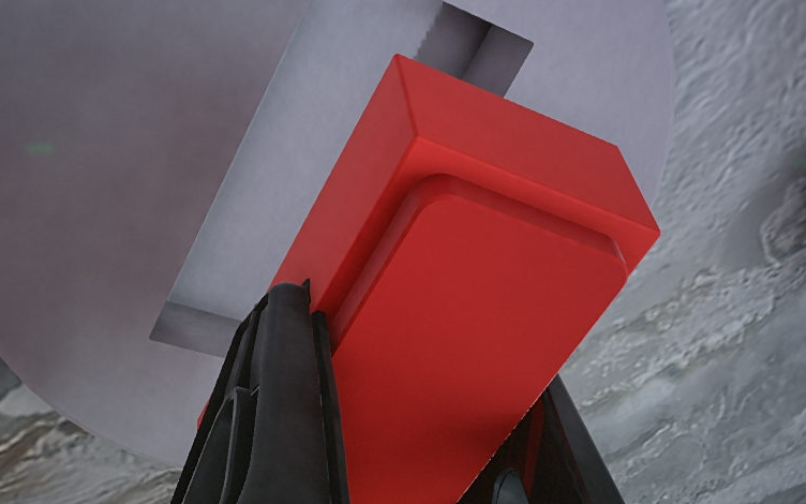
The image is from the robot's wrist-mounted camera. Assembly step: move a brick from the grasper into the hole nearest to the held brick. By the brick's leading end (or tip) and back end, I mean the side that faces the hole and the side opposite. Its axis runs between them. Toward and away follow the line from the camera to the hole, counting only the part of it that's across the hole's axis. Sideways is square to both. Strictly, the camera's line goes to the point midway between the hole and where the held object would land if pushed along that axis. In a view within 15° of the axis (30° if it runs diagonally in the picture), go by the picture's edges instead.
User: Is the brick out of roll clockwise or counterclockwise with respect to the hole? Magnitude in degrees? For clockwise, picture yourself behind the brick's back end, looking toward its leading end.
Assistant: Counterclockwise, 3°
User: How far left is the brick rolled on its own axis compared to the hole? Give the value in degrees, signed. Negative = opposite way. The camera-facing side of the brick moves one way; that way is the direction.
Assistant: 3
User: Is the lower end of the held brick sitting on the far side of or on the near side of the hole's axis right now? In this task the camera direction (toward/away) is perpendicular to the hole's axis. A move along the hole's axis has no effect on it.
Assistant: Near side
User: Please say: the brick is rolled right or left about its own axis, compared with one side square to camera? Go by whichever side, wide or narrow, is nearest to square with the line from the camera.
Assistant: Right
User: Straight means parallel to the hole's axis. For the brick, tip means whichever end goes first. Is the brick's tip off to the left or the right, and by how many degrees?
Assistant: The right, 12°
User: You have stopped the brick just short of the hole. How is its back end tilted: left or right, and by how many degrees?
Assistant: Left, 12°
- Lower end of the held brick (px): [390, 294]
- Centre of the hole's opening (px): [334, 196]
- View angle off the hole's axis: 32°
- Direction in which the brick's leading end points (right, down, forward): [-0.07, -0.64, 0.76]
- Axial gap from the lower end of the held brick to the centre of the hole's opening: 31.4 mm
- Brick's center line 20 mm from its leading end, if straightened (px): [439, 381]
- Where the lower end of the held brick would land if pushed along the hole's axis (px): [330, 188]
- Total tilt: 12°
